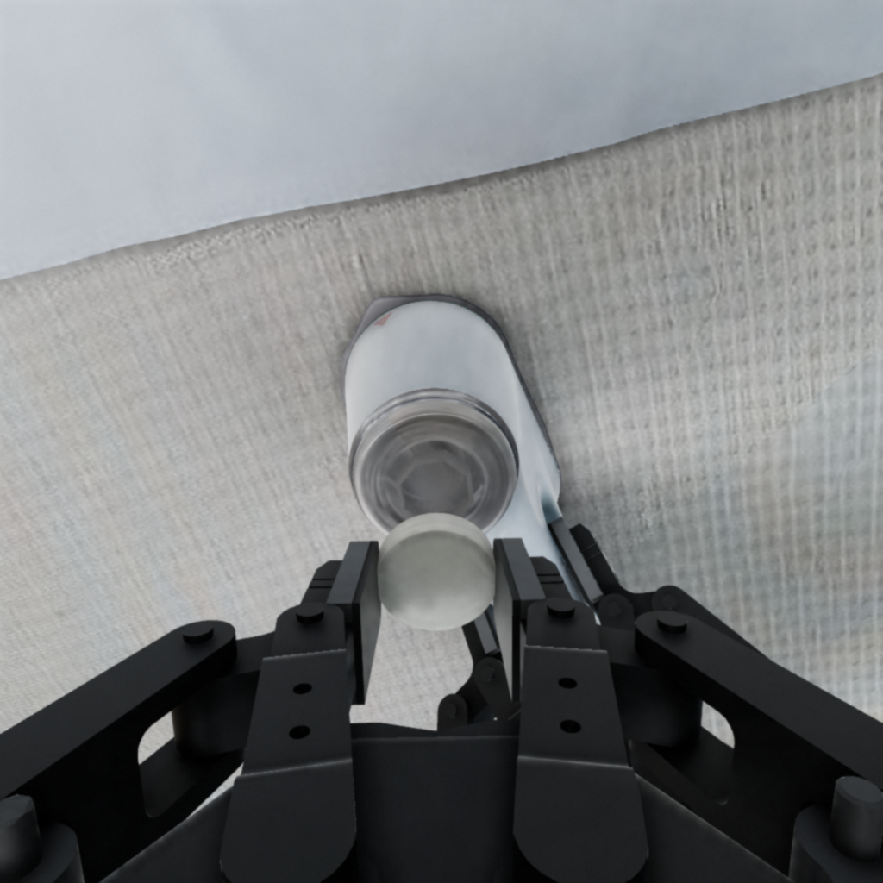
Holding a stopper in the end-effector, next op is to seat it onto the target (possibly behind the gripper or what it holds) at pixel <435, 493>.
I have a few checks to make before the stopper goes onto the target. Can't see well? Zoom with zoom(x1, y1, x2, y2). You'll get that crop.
zoom(300, 390, 560, 650)
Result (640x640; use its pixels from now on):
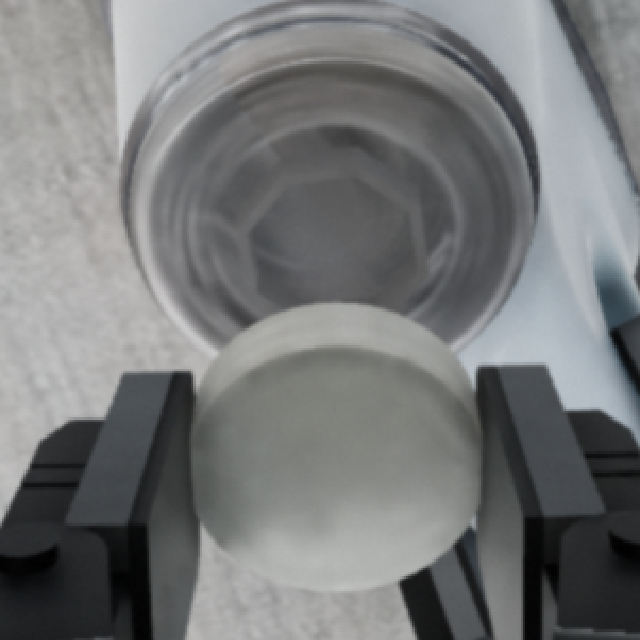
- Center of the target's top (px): (332, 253)
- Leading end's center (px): (335, 427)
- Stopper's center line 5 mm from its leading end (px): (336, 456)
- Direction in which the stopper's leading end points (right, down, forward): [-0.02, -0.40, 0.92]
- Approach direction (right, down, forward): [-0.03, -0.41, 0.91]
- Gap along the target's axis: 34.8 mm
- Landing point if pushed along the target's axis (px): (330, 265)
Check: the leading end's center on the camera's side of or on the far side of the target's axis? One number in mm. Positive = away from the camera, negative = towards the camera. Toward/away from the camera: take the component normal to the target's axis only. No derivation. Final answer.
1.7
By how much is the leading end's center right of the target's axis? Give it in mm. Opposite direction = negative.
-0.3
